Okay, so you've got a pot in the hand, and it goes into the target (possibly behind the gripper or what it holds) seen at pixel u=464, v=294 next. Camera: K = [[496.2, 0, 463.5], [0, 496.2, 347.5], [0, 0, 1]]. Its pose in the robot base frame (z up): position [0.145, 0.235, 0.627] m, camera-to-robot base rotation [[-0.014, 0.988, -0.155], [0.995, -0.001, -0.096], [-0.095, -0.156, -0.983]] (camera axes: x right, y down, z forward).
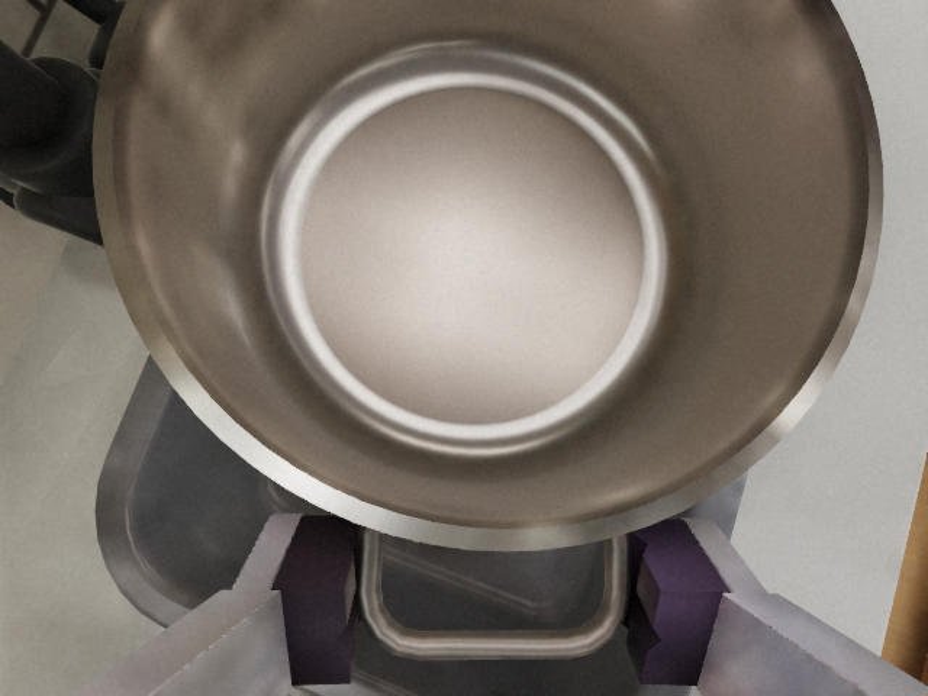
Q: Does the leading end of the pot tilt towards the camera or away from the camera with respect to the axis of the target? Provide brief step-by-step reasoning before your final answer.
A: Leading end at [475, 250]
50 mm back along its center line: [506, 155]
If it were straight, that would be at [453, 143]
The difference has a component of 23.9 px towards the camera
At about 5.65 px/mm, that's 23.9 / 5.65 = 4.2 mm
Its top leans asin(4.2 / 50) = 5° that way, so its leading end points away from the camera
Final answer: away
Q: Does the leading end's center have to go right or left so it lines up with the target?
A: left
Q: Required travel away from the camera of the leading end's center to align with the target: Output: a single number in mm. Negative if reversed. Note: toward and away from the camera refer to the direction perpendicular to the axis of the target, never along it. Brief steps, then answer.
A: Leading end at [475, 250], target at [464, 294]
Gap along the axis ≈ 22.9 mm
Pushed straight in, it lands at [480, 276]
Its miss has a component of 12.7 px away from the camera
Scale that way ≈ 3.14 px/mm
Offset = 12.7 / 3.14 = 4.0 mm
Final answer: -4.0
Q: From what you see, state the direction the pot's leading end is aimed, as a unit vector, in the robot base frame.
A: [-0.04, -0.17, -0.98]
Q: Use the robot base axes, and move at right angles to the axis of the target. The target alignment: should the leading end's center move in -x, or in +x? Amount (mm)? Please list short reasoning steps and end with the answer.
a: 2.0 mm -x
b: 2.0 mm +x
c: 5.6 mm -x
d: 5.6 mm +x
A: Move right ≈ -6.4 mm, along [-0.27, 0.96, 0.00]
Move away from the camera ≈ -4.0 mm, along [-0.96, -0.27, 0.00]
x: -6.4 × -0.27 + -4.0 × -0.96 = 5.6 mm
Final answer: d
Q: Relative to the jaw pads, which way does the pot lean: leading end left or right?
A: left
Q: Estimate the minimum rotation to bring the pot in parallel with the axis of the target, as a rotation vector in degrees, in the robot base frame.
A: [10, -2, 0]
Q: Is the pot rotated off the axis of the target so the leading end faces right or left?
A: left
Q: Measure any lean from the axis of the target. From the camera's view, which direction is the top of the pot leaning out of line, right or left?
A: Right
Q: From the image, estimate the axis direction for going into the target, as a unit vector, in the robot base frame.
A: [0.00, 0.00, -1.00]
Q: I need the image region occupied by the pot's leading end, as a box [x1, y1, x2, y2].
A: [273, 67, 664, 450]
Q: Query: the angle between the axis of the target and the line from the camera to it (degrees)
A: 16
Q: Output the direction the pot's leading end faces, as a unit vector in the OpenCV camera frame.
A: [-0.08, 0.11, 0.99]
